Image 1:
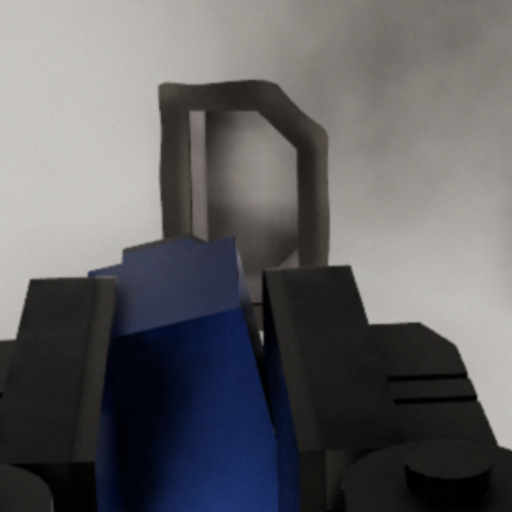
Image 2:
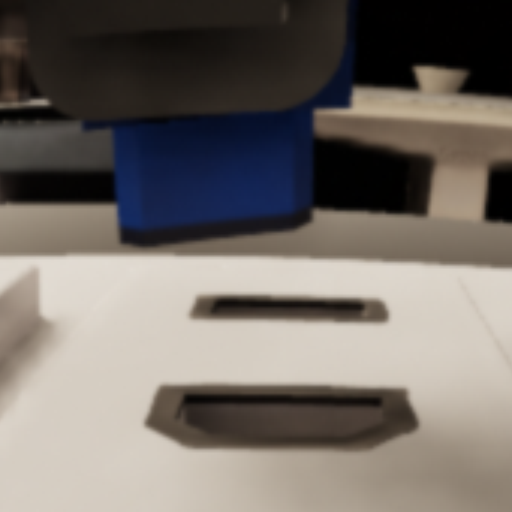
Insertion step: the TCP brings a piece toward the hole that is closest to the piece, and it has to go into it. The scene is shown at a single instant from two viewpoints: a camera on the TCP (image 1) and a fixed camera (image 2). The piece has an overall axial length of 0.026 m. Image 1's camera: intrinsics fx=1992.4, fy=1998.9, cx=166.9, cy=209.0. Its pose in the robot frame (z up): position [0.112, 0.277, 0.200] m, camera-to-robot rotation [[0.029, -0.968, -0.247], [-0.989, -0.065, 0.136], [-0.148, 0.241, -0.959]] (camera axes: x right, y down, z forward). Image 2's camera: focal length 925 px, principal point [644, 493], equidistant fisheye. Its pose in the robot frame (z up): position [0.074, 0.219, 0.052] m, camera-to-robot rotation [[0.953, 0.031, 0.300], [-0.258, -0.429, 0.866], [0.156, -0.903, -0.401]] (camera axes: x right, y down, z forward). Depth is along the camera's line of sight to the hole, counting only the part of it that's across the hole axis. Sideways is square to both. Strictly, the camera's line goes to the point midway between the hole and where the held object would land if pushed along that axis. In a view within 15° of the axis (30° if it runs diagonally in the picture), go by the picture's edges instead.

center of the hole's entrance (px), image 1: [243, 210]
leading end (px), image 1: [191, 325]
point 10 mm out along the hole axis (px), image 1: [230, 238]
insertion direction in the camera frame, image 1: [0.15, -0.24, 0.96]
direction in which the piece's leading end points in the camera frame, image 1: [0.00, -0.30, 0.95]
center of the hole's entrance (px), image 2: [278, 413]
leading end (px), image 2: [214, 224]
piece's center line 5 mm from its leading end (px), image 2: [213, 166]
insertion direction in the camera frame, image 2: [-0.16, 0.90, 0.40]
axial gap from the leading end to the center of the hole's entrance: 15.8 mm
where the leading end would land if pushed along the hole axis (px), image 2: [212, 401]
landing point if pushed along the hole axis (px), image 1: [214, 275]
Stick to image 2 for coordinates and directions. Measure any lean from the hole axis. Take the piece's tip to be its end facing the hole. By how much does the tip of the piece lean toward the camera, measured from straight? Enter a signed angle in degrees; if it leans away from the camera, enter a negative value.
-8°
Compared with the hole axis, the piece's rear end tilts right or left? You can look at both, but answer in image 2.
left
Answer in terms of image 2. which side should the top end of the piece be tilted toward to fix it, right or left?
right
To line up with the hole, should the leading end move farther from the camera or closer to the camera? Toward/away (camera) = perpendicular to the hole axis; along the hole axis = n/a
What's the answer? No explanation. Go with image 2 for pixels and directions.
closer
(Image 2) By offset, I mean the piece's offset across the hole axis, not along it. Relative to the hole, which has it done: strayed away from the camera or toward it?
away
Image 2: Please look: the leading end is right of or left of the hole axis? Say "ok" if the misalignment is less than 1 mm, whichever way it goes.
left
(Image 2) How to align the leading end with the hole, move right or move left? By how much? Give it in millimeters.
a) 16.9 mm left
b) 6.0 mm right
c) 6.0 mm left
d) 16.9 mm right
b
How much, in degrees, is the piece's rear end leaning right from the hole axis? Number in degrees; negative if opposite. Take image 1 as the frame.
+9
